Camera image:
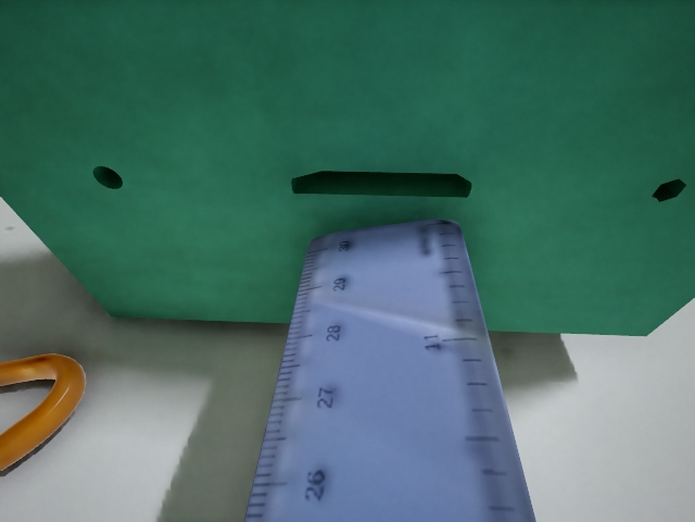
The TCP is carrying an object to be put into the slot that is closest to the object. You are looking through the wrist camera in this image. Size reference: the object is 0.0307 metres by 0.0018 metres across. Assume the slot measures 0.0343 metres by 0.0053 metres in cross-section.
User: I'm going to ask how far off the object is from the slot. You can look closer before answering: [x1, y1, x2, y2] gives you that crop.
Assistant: [120, 70, 550, 500]
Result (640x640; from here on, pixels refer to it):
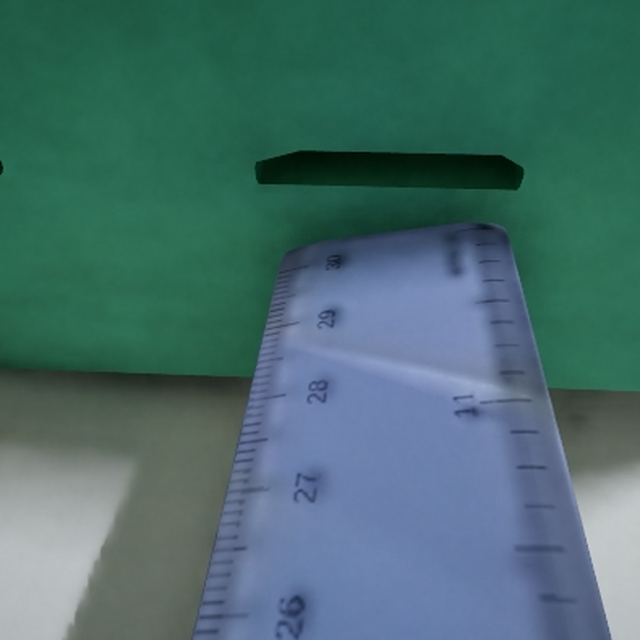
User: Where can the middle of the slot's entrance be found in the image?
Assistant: (388, 170)
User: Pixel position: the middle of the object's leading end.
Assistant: (385, 234)
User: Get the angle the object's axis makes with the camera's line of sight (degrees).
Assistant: 38°
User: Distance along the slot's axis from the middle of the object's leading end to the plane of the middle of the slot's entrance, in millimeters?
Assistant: 2.1 mm
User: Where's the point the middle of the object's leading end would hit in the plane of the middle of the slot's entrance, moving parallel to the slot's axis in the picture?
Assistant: (385, 224)
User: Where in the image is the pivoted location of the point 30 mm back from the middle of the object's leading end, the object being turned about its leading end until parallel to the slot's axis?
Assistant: (390, 439)
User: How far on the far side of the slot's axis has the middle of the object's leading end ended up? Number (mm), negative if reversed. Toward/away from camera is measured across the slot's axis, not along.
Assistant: 9.2
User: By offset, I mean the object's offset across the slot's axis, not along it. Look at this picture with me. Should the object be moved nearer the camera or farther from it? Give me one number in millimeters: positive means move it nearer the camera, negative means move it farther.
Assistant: +9.2 mm
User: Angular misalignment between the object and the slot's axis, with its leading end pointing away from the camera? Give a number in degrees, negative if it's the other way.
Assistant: 4
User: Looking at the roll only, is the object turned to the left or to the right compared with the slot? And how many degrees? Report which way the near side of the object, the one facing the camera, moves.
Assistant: Left, 14°
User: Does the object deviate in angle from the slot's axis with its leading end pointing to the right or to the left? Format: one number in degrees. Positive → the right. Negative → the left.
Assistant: 1
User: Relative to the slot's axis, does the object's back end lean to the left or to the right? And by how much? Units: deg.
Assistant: Left, 1°
